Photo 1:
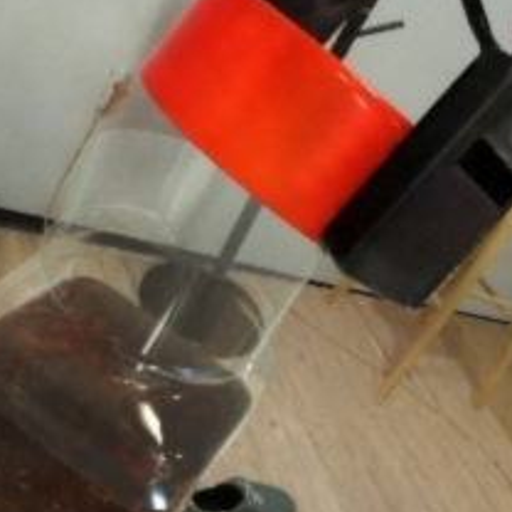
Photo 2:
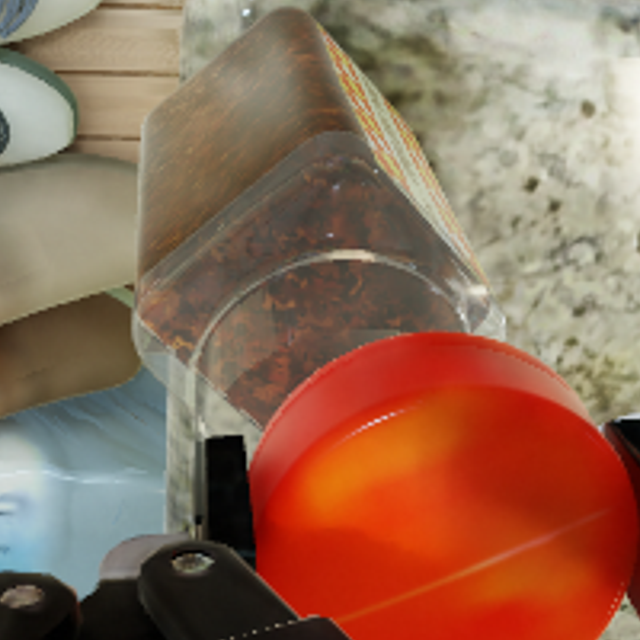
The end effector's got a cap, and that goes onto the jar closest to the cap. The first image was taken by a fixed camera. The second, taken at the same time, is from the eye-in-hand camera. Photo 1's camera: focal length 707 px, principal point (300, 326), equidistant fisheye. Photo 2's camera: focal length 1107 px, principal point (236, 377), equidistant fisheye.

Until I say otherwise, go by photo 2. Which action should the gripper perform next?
Tilt the cap's back end 14 degrees farther from the camera, pivoting on its leading end. Shift the cap 10 mm left. Then push it straight on.
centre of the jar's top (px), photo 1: (204, 199)
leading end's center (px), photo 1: (267, 167)
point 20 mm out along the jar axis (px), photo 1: (251, 110)
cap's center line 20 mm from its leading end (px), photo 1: (341, 78)
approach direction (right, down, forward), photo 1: [-0.48, 0.72, 0.49]
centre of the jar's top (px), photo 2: (351, 458)
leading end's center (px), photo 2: (425, 499)
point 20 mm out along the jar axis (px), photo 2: (371, 541)
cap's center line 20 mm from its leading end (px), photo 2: (451, 566)
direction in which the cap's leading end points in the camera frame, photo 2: [-0.03, -0.37, 0.93]
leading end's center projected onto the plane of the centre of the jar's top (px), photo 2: (408, 443)
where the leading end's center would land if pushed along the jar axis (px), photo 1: (232, 230)

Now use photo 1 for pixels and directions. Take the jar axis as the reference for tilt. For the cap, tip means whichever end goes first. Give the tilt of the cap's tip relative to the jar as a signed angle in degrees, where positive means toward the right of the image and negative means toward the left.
-10°

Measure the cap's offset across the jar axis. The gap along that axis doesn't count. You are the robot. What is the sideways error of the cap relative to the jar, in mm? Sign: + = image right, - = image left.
+7 mm
